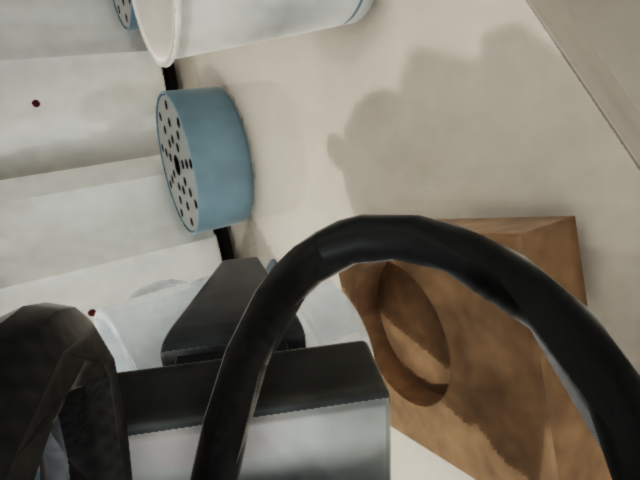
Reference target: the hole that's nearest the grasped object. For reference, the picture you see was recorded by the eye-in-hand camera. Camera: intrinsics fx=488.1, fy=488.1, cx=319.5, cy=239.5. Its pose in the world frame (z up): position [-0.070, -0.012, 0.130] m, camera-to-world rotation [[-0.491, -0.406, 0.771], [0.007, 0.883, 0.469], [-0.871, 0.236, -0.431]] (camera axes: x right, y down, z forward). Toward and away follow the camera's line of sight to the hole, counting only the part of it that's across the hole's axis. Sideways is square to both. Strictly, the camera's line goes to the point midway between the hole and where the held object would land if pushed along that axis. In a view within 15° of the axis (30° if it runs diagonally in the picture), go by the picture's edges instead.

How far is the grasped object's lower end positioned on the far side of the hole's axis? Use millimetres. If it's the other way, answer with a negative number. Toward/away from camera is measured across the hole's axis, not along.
-8
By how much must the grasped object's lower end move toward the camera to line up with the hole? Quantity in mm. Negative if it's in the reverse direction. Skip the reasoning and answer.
-8
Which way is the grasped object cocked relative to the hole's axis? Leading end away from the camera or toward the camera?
away
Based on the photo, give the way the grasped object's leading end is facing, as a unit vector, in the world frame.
[0.12, 0.03, -0.99]
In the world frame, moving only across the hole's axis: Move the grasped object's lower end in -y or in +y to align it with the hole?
+y
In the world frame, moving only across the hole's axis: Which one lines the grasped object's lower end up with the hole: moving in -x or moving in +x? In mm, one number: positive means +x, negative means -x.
0
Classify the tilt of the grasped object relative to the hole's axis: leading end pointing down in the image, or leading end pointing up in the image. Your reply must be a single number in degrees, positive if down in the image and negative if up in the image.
-4
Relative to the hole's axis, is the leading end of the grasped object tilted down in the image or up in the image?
up
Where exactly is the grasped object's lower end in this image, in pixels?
(330, 338)
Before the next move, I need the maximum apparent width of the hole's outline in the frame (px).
155
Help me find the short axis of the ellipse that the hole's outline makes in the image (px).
77
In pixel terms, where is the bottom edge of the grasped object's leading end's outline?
(359, 406)
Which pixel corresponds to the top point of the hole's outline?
(369, 264)
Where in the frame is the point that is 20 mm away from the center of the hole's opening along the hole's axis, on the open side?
(357, 349)
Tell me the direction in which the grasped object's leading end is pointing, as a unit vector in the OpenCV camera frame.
[0.80, -0.26, 0.53]
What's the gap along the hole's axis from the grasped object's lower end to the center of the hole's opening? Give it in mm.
33 mm
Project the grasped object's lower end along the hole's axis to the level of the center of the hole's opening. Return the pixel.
(400, 312)
